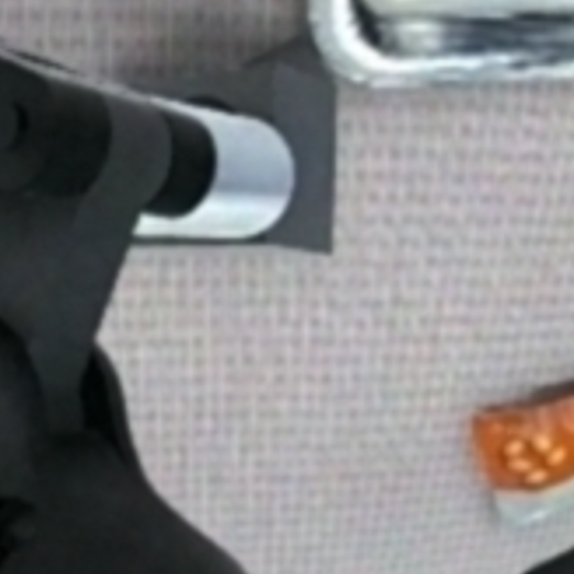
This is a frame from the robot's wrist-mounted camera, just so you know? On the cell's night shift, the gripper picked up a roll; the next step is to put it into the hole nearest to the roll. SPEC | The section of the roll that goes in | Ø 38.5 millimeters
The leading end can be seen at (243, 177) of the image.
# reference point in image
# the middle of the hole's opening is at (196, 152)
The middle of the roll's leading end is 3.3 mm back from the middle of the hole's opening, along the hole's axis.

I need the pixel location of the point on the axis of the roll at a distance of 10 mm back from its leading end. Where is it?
(227, 175)

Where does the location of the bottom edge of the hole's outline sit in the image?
(182, 209)

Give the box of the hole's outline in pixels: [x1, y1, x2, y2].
[153, 95, 243, 209]

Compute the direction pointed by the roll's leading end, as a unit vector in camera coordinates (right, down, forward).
[0.59, 0.00, 0.81]

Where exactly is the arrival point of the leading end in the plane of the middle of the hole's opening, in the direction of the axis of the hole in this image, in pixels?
(249, 178)

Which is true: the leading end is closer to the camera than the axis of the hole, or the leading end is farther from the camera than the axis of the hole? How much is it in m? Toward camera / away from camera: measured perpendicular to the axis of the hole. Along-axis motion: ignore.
closer, 0.0249 m

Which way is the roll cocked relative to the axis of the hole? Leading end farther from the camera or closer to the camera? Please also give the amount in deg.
farther, 8 degrees

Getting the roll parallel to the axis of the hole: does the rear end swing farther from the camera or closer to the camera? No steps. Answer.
farther

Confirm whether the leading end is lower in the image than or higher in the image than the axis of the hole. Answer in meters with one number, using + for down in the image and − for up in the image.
+0.0043
